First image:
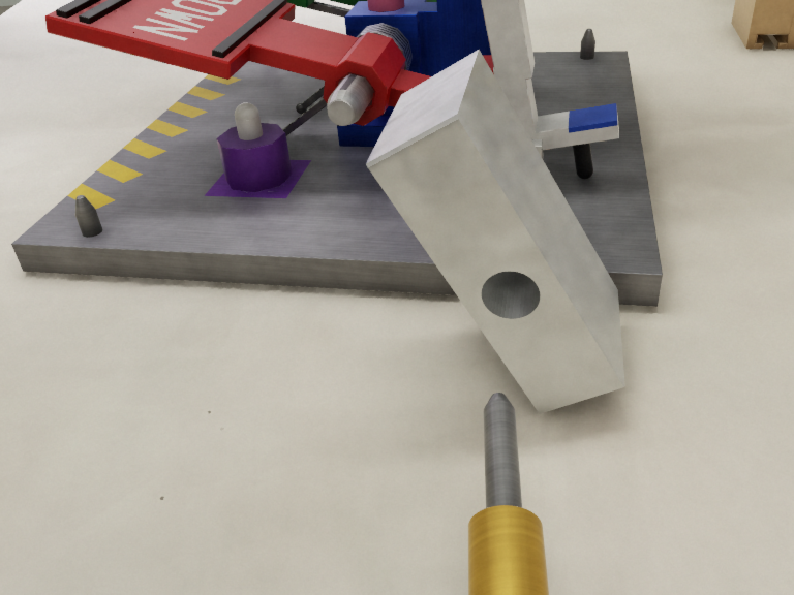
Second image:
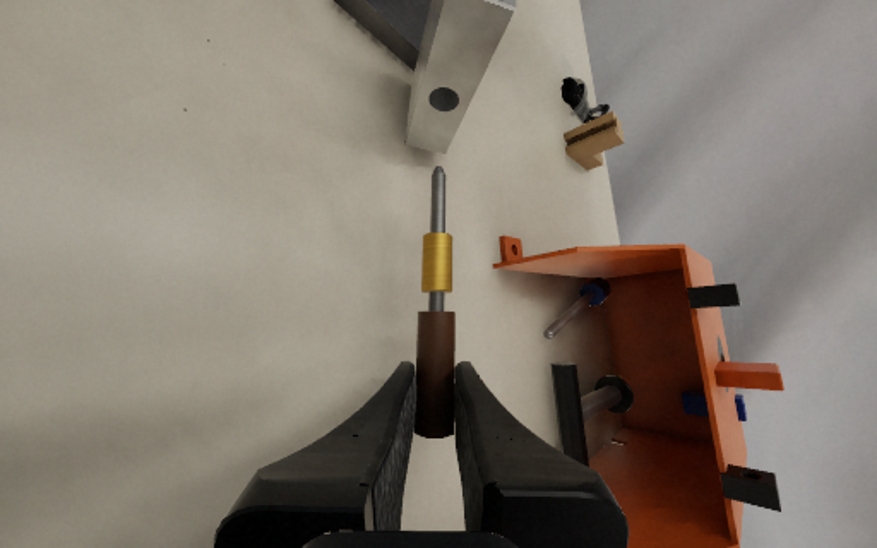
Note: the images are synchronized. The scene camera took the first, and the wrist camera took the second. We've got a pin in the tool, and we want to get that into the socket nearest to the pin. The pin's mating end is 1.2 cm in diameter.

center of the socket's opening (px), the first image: (510, 295)
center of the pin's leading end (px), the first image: (498, 396)
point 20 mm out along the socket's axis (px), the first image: (503, 350)
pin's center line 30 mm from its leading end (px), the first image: (505, 530)
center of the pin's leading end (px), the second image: (438, 167)
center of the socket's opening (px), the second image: (444, 100)
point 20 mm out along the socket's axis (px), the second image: (440, 138)
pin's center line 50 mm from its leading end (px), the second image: (436, 288)
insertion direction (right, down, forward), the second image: [0.07, -0.96, 0.27]
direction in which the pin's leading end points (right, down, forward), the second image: [0.02, -0.99, 0.16]
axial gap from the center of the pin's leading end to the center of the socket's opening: 34.1 mm
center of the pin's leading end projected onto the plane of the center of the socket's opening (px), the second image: (444, 100)
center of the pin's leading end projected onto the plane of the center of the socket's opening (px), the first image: (510, 295)

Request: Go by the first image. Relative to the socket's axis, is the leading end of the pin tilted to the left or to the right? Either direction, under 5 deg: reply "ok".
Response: left

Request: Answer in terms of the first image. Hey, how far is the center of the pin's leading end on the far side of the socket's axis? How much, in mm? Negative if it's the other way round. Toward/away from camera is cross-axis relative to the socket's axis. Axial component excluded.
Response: 0.0

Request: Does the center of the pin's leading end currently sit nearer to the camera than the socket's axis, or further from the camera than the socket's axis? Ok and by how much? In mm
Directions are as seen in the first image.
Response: 0.0 mm

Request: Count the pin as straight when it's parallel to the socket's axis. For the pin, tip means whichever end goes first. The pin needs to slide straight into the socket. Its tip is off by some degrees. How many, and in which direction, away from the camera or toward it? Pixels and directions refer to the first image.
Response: 2.0 degrees, toward the camera.

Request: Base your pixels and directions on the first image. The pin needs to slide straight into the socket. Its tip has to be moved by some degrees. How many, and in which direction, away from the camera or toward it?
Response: 2.0 degrees, away from the camera.
